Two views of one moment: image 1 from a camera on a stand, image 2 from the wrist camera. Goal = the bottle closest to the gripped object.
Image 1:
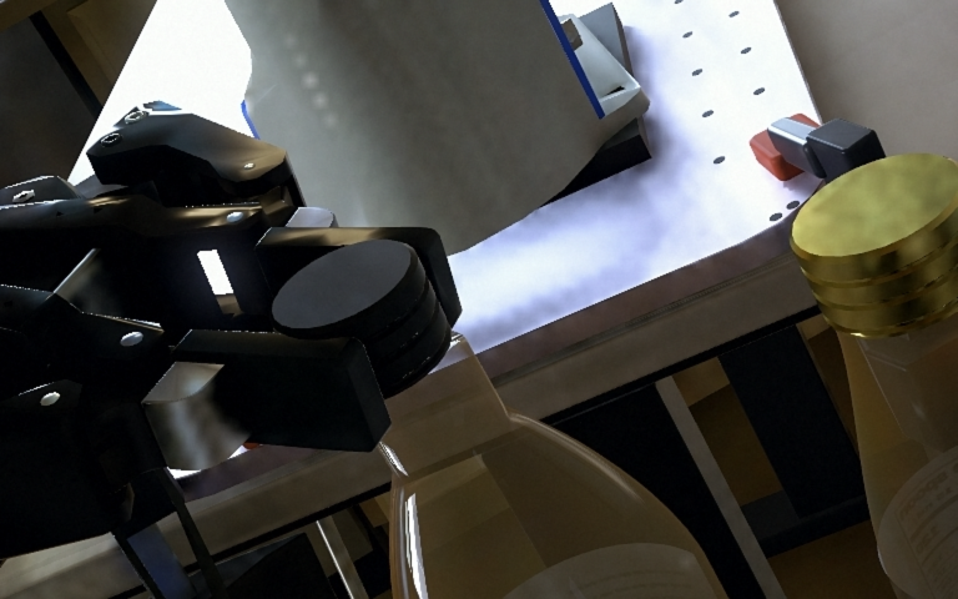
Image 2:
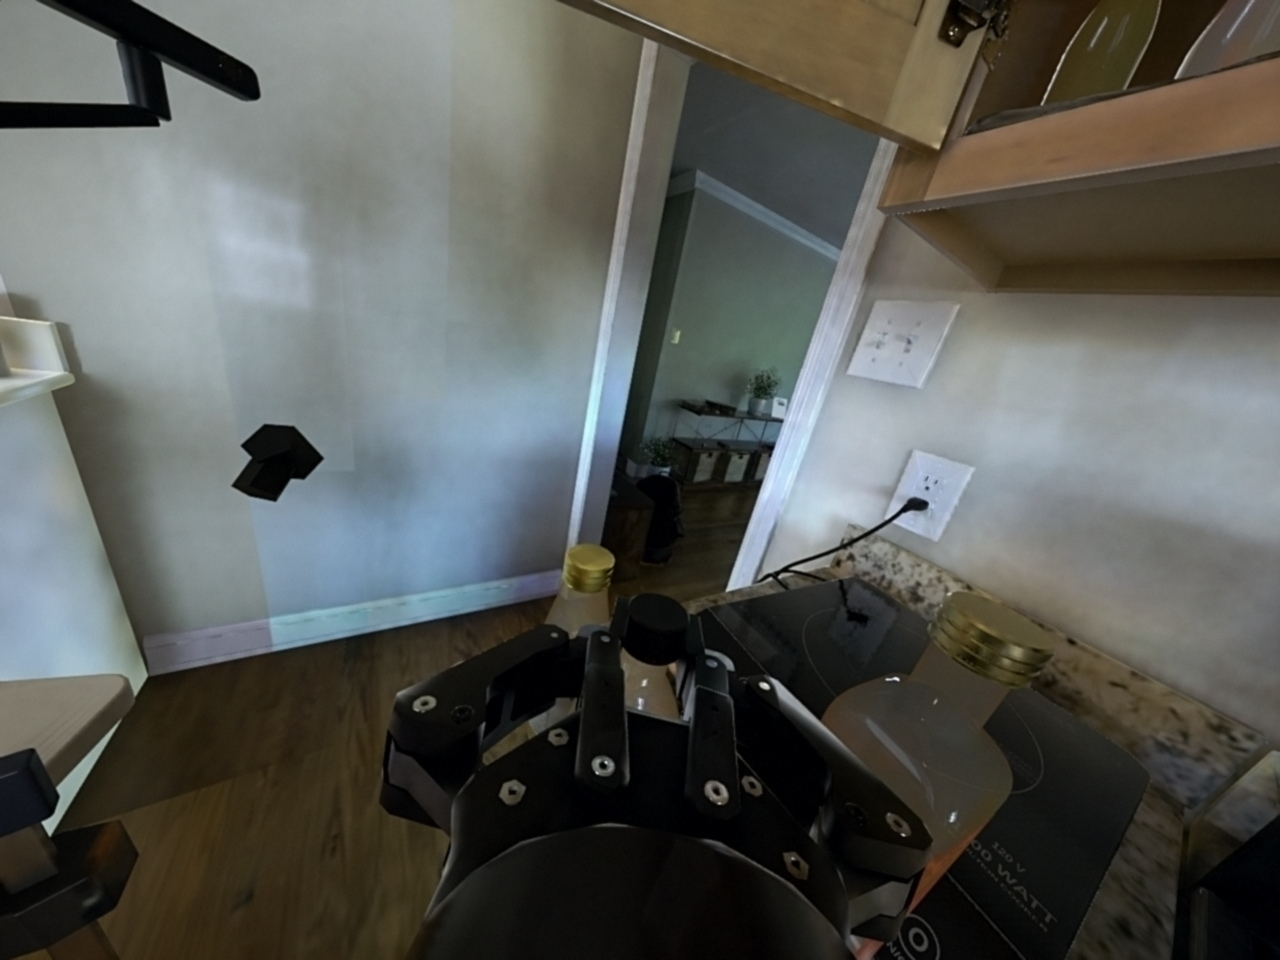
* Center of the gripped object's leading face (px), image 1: (379, 360)
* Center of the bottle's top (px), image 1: (408, 372)
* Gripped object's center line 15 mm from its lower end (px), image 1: (347, 296)
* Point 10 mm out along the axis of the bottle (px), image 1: (384, 331)
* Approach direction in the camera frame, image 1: [0.44, 0.79, 0.43]
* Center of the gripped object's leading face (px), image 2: (651, 642)
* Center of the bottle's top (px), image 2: (647, 644)
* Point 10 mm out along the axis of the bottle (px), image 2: (651, 628)
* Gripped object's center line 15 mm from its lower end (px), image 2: (657, 615)
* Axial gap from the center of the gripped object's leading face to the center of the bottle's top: 4.6 mm
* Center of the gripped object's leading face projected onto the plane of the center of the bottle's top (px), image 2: (649, 650)
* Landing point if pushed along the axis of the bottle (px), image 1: (390, 379)
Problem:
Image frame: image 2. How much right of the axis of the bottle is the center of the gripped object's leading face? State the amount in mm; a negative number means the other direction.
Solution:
1.7
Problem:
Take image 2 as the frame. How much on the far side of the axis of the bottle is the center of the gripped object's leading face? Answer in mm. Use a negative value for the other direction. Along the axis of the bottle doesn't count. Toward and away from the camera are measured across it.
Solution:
-3.5
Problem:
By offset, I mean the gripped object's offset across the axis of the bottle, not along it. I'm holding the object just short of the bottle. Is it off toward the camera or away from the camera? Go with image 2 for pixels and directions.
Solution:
It's off toward the camera.
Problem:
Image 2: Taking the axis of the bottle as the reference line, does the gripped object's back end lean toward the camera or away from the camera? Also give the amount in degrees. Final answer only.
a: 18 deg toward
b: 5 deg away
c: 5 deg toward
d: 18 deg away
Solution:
b
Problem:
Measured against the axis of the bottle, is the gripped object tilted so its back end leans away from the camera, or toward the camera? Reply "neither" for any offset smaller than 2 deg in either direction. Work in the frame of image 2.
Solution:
Away
